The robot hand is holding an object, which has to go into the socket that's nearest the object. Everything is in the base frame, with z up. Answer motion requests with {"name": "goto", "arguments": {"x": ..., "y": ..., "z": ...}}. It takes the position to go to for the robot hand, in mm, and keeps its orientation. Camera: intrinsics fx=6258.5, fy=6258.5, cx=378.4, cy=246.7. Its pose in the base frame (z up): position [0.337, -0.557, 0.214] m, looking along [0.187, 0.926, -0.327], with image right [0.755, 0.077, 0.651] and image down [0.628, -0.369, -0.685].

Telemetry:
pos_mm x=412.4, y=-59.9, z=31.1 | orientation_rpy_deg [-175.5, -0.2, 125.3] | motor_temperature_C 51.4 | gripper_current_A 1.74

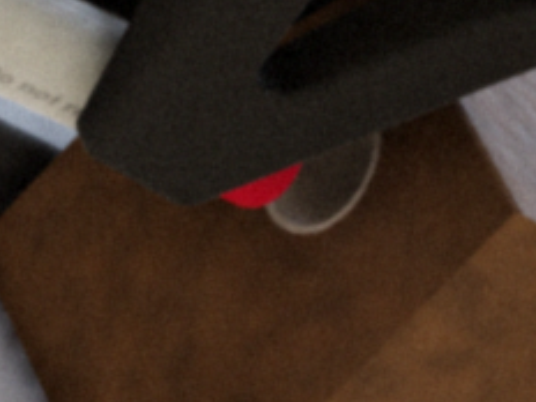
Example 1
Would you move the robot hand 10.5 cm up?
{"name": "goto", "arguments": {"x": 412.4, "y": -59.9, "z": 136.1}}

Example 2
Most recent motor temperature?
51.4 C

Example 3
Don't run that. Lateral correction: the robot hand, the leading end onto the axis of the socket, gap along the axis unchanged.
{"name": "goto", "arguments": {"x": 412.0, "y": -59.3, "z": 32.6}}
